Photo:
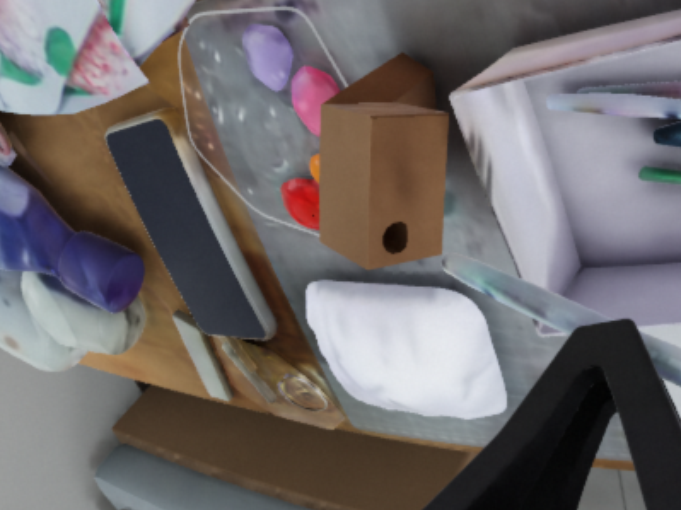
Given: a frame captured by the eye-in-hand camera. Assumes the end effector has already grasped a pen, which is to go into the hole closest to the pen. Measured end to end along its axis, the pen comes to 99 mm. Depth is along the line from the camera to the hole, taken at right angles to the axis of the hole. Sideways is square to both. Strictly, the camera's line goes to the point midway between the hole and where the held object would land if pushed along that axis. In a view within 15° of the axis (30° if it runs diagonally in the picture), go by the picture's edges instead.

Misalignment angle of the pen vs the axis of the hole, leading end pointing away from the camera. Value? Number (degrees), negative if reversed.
6

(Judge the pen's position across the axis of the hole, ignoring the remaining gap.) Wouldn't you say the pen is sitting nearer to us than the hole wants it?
No

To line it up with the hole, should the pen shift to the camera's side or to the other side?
the camera's side
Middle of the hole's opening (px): x=396, y=237
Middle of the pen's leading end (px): x=447, y=260
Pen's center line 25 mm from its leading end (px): x=495, y=283
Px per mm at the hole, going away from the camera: 2.3
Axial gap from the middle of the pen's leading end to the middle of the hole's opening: 0.0247 m
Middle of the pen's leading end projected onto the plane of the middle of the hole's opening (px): x=403, y=240
